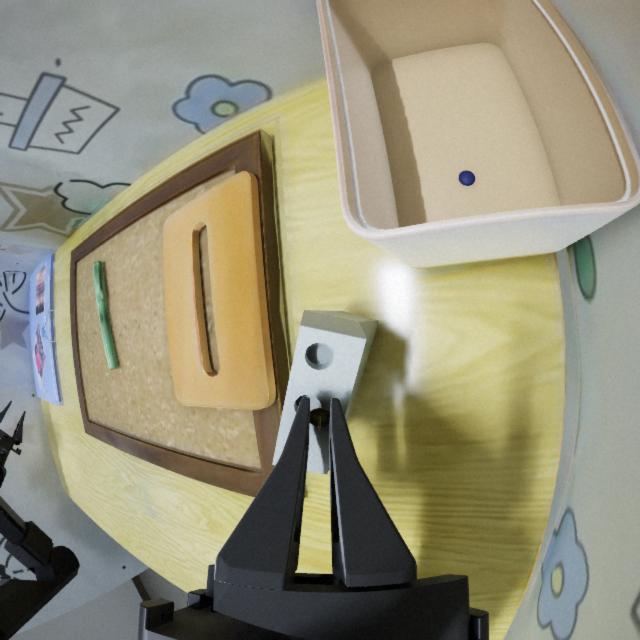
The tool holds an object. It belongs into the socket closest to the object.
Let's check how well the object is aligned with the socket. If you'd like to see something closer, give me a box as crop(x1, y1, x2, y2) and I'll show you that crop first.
crop(280, 350, 380, 450)
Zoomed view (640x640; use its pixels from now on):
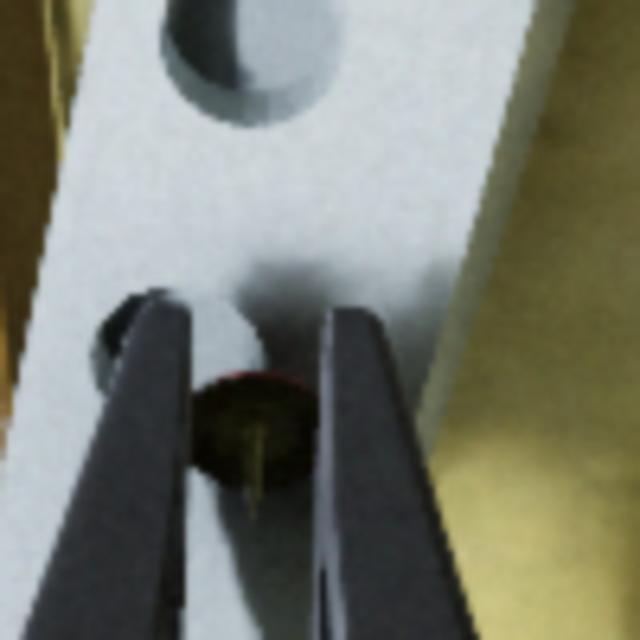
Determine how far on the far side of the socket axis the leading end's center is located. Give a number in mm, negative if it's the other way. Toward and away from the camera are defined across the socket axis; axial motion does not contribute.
2
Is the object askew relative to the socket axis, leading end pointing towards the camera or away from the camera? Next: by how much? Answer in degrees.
9 deg towards
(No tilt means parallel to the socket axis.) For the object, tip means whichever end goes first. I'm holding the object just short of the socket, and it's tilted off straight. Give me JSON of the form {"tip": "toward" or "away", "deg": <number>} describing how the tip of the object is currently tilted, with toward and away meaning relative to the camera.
{"tip": "toward", "deg": 9}
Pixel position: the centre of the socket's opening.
(177, 363)
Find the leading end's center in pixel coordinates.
(255, 412)
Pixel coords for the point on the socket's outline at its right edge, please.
(264, 366)
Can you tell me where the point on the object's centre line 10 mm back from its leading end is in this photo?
(253, 506)
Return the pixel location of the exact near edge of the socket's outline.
(179, 286)
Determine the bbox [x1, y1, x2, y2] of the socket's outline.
[90, 286, 264, 436]
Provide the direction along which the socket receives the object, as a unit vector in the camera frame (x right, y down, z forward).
[0.00, -0.23, 0.97]
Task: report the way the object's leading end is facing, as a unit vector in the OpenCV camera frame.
[0.01, -0.38, 0.92]
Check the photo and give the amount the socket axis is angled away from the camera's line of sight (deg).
29
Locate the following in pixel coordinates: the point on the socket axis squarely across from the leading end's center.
(175, 384)
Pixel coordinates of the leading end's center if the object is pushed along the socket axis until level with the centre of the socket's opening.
(255, 390)
